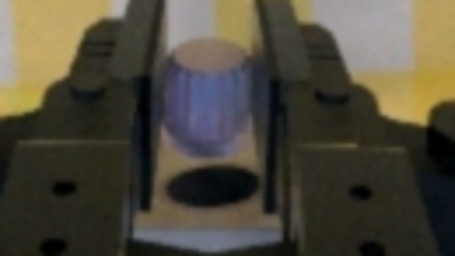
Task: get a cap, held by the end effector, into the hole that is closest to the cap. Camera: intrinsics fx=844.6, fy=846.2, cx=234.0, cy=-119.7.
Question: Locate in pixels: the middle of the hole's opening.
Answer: (213, 185)
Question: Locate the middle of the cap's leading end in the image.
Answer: (207, 132)
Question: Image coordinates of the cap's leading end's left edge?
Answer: (162, 132)
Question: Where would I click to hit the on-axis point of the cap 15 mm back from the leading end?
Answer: (209, 61)
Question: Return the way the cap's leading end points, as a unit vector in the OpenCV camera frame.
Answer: [-0.03, 0.96, 0.28]
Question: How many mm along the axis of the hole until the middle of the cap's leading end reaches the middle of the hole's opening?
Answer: 9 mm
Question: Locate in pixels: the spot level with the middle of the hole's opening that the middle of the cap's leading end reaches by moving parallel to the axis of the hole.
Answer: (210, 179)
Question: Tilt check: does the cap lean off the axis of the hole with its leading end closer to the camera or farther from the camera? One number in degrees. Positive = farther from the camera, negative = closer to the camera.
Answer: 13
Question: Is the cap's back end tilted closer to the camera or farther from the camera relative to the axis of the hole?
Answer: closer
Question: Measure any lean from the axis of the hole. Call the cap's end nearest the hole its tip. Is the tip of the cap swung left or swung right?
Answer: It's swung left.
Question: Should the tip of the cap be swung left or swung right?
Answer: It should be swung right.
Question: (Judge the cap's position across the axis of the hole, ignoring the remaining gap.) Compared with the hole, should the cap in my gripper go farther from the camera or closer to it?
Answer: It should go closer to the camera.
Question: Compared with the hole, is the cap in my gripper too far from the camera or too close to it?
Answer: It's too far from the camera.
